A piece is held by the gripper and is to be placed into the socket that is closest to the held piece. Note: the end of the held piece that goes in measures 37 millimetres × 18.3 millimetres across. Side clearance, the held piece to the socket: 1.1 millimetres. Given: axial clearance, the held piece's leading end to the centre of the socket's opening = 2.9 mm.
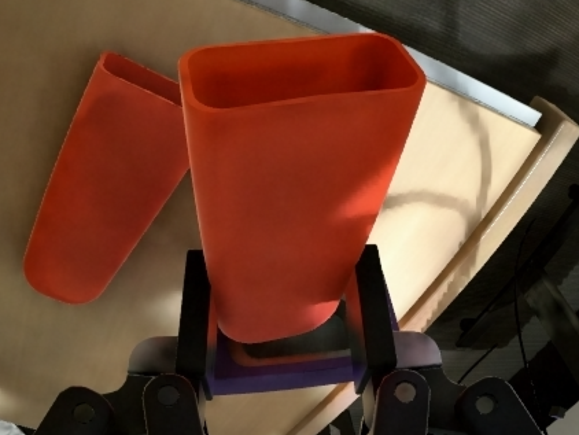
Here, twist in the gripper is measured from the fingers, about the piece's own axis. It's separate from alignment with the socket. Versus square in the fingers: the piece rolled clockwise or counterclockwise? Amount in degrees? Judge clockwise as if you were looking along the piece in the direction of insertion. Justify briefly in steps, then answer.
Across its leading end, its midline runs from (243, 325) to (299, 315)
Square in the fingers, that would run from (242, 320) to (300, 320)
So it's rolled about 13° counterclockwise
Answer: Counterclockwise, 13°
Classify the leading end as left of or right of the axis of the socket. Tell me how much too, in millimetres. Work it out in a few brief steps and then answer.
Leading end at (271, 320), socket at (298, 327)
Gap along the axis ≈ 2.9 mm
Pushed straight in, it lands at (271, 324)
Its miss has a component of 27.2 px left
Scale that way ≈ 2.93 px/mm
Offset = 27.2 / 2.93 = 9.3 mm
Answer: Left, 9.3 mm
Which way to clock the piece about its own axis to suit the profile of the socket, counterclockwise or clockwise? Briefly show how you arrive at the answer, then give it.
Across its leading end, its midline runs from (243, 325) to (299, 315)
Matched to the socket, that would run from (243, 322) to (300, 317)
So it's rolled about 6° counterclockwise
Answer: Clockwise
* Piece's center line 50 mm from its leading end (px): (283, 236)
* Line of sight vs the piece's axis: 26°
